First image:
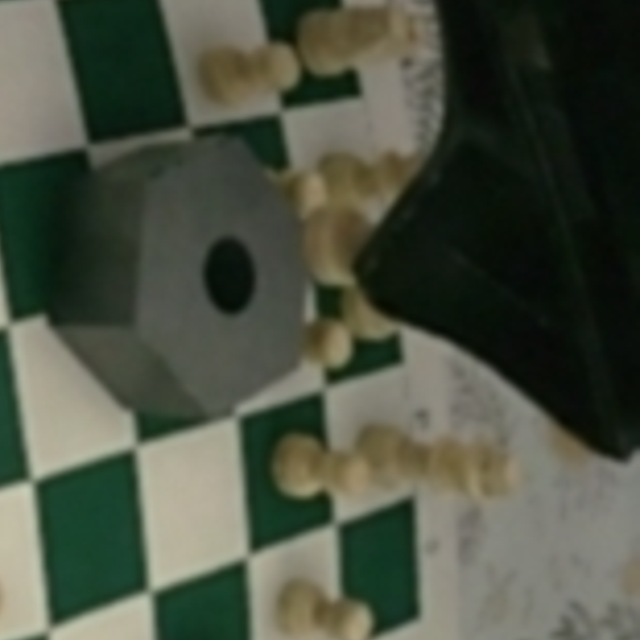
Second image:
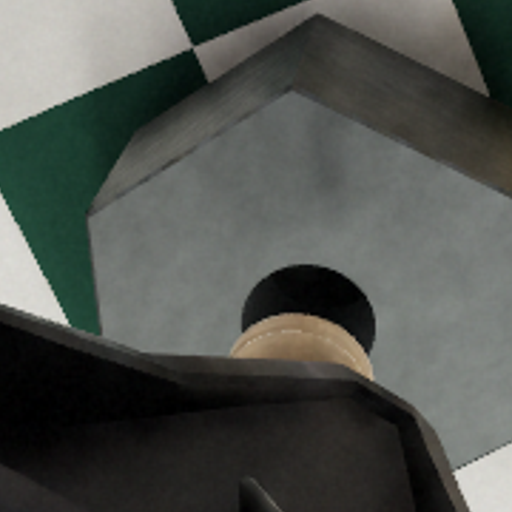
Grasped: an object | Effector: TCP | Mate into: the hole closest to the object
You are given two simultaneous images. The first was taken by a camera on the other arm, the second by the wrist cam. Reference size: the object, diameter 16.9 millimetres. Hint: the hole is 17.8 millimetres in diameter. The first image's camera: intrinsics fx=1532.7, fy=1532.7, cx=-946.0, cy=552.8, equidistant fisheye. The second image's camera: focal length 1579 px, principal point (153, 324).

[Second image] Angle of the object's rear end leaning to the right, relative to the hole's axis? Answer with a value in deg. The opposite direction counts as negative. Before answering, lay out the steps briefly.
Leading end at (298, 379)
10 mm back along its center line: (288, 422)
If it were straight, that would be at (289, 421)
The difference has a component of 0.2 px to the left
At about 9.29 px/mm, that's 0.2 / 9.29 = 0.0 mm
Its rear end leans asin(0.0 / 10) = 0° that way
Answer: 0
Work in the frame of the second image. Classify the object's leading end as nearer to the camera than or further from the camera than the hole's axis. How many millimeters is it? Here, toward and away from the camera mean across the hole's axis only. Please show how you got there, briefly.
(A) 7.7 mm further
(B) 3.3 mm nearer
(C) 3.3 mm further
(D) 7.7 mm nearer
The second image: leading end at (298, 379), hole at (307, 326)
The first image: leading end at (326, 243), hole at (229, 276)
Let g be the gap along the axis, d the offset away from the second image's camera, and s the offset to the right in the second image
s ≈ 0.3 mm
In the second image it looks 6.1 mm out along the axis: 0.44 g + 0.9 d = 6.1
In the first image it looks 23.1 mm out along the axis: 0.69 g - 0.31 d + 0.65 s = 23.1
Solving: g = 29.7 mm, d = -7.7 mm
Answer: D
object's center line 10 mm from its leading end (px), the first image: (357, 243)
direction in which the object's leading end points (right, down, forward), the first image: [0.01, -0.16, 0.99]
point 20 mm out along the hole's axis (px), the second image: (291, 396)
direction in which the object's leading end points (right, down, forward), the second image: [0.19, -0.44, 0.88]
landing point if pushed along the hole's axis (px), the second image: (321, 275)
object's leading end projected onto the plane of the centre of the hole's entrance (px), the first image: (238, 246)
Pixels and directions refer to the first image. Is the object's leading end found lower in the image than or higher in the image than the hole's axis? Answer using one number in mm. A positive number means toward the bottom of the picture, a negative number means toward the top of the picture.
-6.7
